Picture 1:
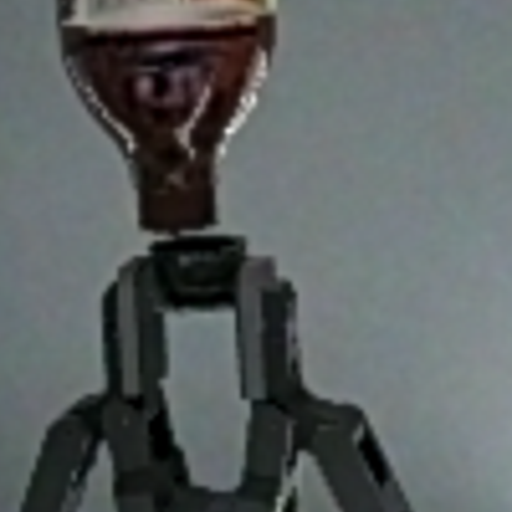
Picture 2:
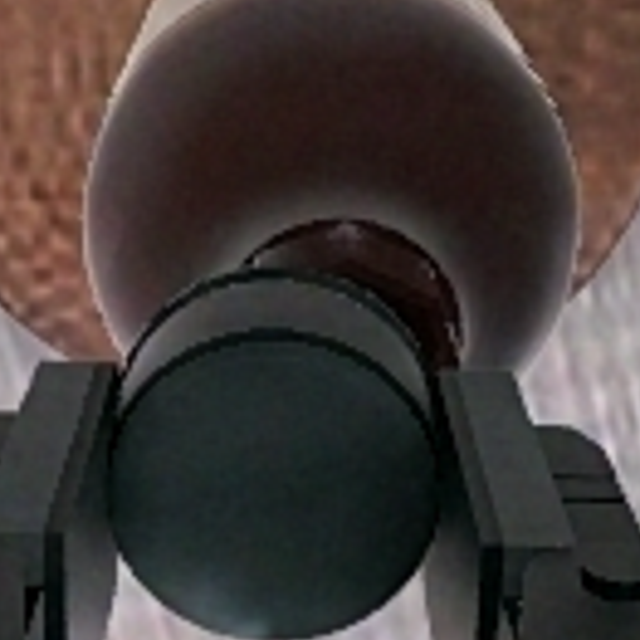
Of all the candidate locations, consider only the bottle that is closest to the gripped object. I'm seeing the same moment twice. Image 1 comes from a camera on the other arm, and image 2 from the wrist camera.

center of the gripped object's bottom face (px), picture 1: (197, 244)
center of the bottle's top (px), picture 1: (178, 226)
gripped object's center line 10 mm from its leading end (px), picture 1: (199, 278)
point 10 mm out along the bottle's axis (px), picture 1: (180, 259)
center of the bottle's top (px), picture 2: (341, 378)
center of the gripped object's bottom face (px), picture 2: (275, 416)
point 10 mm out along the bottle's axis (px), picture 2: (344, 417)
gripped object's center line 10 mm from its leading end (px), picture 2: (273, 460)
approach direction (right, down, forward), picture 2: [0.01, -0.30, 0.95]
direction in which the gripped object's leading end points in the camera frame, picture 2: [0.02, -0.31, 0.95]
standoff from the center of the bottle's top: 5 mm
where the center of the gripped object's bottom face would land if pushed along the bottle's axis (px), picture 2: (275, 397)
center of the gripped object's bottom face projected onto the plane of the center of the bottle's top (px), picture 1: (196, 227)
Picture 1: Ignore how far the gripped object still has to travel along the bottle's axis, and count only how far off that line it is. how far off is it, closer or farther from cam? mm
closer, 4 mm
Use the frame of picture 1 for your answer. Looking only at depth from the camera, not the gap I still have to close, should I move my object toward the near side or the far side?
Toward the far side.
